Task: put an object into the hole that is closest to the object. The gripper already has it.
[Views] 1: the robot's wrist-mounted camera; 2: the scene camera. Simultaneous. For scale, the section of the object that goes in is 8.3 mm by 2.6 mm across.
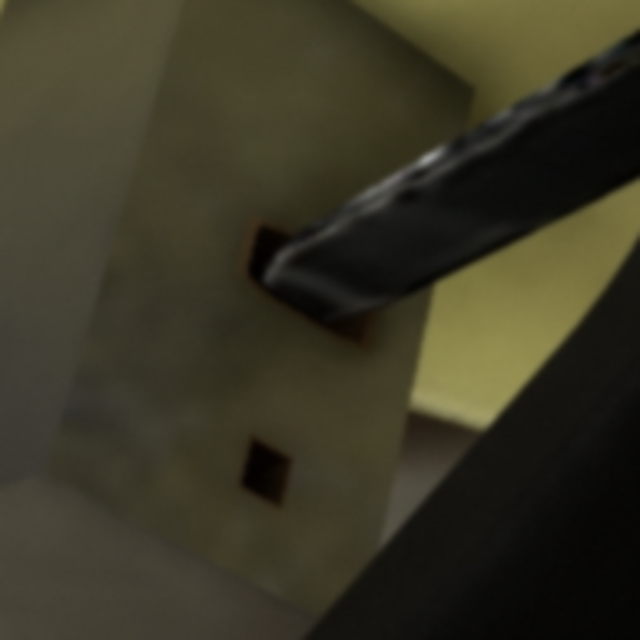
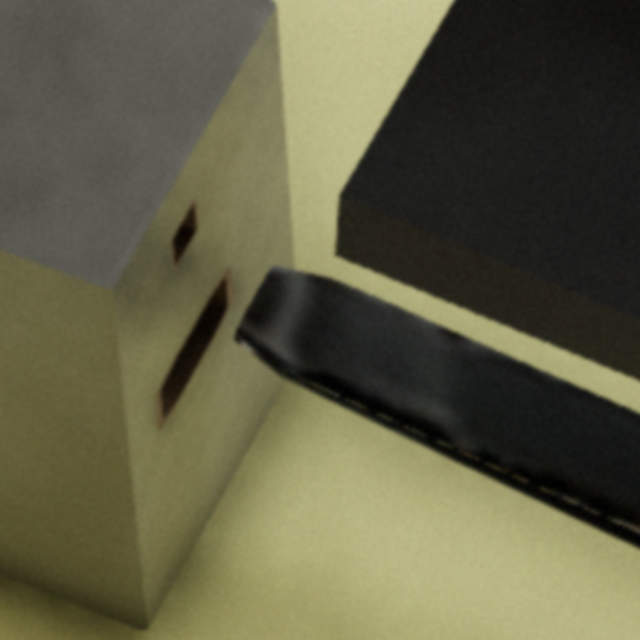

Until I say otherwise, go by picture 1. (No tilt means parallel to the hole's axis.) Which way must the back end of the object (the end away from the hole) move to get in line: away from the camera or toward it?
Toward it

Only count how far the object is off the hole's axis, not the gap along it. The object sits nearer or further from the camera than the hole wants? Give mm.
Nearer, 4.5 mm.

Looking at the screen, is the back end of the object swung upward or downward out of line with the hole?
upward
